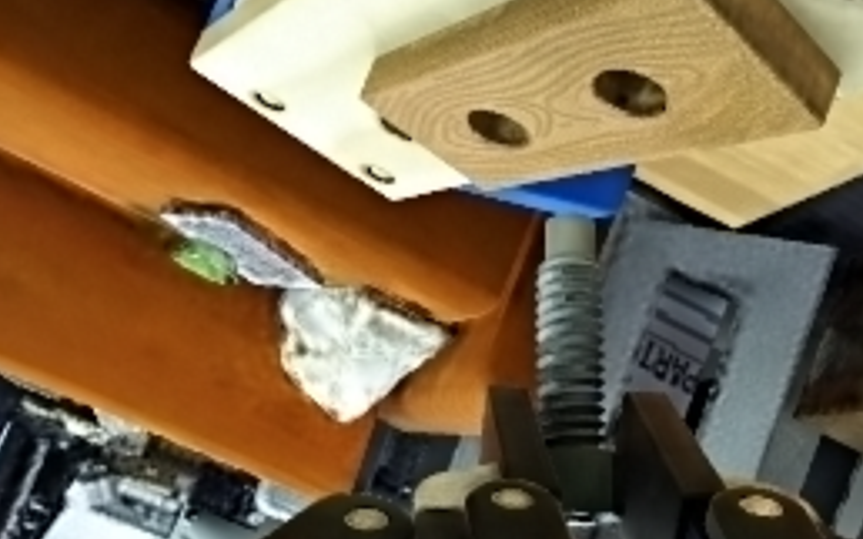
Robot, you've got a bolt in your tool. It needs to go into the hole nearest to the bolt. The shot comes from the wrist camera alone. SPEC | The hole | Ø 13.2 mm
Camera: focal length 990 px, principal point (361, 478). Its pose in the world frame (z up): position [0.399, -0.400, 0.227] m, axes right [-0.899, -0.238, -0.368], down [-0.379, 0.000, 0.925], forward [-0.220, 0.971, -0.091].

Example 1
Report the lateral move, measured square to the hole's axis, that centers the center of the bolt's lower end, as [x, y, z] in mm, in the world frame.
[-1.4, -1.2, 0.0]
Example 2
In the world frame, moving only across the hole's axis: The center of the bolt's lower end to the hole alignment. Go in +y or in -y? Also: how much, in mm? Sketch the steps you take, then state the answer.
Move right ≈ 1.7 mm, along [-0.95, -0.32, 0.00]
Move away from the camera ≈ -0.7 mm, along [-0.32, 0.95, 0.00]
y: 1.7 × -0.32 + -0.7 × 0.95 = -1.2 mm
So: 1.2 mm -y
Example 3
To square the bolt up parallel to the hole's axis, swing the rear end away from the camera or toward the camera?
away
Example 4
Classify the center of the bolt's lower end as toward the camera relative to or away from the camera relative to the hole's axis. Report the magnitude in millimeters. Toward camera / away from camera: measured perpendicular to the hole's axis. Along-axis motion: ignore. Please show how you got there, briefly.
Leading end at (569, 221), hole at (629, 94)
Gap along the axis ≈ 25.1 mm
Pushed straight in, it lands at (619, 93)
Its miss has a component of 2.2 px away from the camera
Scale that way ≈ 3.1 px/mm
Offset = 2.2 / 3.1 = 0.7 mm
So: 0.7 mm away
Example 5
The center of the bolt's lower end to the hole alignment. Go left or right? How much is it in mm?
1.7 mm right
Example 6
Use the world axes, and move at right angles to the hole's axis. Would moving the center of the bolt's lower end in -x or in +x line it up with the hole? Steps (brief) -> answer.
Move right ≈ 1.7 mm, along [-0.95, -0.32, 0.00]
Move away from the camera ≈ -0.7 mm, along [-0.32, 0.95, 0.00]
x: 1.7 × -0.95 + -0.7 × -0.32 = -1.4 mm
So: -x
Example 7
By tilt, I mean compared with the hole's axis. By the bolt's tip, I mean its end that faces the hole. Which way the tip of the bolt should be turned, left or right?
It should be turned to the right.
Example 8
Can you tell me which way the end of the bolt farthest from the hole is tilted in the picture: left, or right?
Right
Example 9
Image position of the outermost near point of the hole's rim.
(637, 74)
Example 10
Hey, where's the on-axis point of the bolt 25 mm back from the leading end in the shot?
(570, 359)
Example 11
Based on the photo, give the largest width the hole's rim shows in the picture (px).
76
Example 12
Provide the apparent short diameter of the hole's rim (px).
41
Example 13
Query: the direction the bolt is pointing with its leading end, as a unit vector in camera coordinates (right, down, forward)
[0.03, -0.98, 0.18]
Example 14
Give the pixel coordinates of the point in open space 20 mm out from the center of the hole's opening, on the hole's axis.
(589, 196)
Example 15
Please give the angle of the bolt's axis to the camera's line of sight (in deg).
65
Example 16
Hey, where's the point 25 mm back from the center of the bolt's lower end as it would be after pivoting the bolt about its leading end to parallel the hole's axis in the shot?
(518, 352)
